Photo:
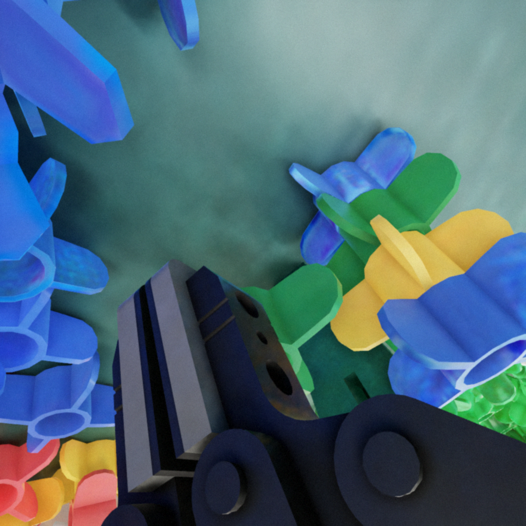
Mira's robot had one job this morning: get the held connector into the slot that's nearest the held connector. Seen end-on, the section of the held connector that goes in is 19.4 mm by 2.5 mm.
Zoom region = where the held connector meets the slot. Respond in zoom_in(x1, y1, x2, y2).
zoom_in(250, 300, 440, 490)
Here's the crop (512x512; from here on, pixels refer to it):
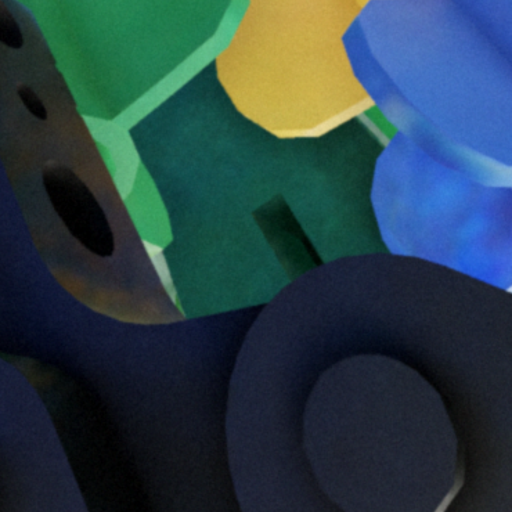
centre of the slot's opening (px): (311, 279)
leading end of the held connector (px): (151, 202)
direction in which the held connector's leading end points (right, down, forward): [0.60, 0.51, 0.62]
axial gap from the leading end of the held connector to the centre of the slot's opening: 17.8 mm
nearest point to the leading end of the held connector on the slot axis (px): (250, 250)

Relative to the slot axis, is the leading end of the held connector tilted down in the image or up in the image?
down

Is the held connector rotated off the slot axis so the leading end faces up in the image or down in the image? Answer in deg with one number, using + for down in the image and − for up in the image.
3

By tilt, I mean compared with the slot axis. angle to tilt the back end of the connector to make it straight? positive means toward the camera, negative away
+5°

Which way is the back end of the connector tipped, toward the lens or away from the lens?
Away from the lens

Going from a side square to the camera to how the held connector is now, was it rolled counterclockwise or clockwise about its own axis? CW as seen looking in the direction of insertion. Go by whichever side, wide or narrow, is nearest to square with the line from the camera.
clockwise

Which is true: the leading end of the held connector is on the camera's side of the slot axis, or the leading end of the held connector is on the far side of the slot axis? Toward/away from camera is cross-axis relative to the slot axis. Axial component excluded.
far side

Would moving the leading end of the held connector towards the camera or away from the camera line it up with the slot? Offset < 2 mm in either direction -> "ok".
towards
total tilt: 6°
